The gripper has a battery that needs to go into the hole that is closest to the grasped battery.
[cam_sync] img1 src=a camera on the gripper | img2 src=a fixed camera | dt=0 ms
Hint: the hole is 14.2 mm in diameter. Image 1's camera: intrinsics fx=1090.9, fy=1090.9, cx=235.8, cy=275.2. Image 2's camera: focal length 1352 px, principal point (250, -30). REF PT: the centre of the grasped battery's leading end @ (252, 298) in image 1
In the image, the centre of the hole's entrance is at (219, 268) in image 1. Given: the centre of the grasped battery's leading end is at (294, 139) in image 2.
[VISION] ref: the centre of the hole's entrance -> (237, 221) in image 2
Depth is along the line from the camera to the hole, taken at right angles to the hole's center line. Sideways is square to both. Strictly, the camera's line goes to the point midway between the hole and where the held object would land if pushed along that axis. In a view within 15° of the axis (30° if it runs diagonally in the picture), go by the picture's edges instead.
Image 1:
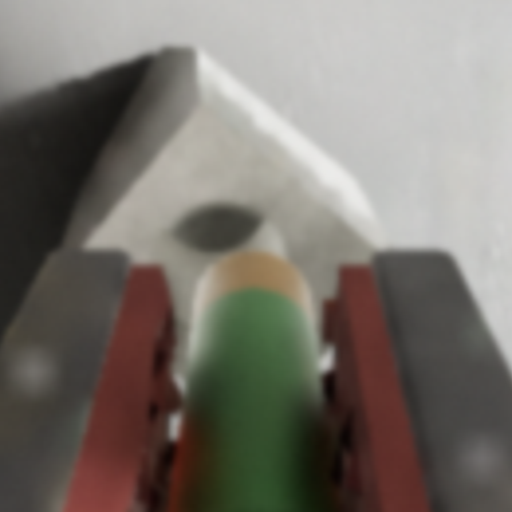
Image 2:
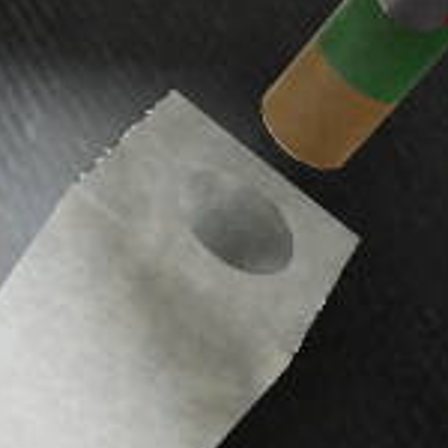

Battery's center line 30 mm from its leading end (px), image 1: (254, 465)
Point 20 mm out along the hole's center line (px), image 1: (226, 344)
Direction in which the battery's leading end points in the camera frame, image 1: [0.01, -0.34, 0.94]
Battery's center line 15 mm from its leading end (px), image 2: (385, 36)
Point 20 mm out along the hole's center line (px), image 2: (339, 93)
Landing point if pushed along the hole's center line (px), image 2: (221, 232)
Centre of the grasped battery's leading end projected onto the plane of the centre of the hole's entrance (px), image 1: (244, 248)
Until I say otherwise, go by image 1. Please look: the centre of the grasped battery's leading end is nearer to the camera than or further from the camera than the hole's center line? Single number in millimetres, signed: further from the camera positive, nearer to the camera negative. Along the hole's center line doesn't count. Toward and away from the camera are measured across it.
-1.8
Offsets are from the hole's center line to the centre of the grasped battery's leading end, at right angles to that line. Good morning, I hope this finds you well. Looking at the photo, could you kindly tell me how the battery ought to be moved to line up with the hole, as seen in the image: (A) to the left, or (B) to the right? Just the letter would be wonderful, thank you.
A
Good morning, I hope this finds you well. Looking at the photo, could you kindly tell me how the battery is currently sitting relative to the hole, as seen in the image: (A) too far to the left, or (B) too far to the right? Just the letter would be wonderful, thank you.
B
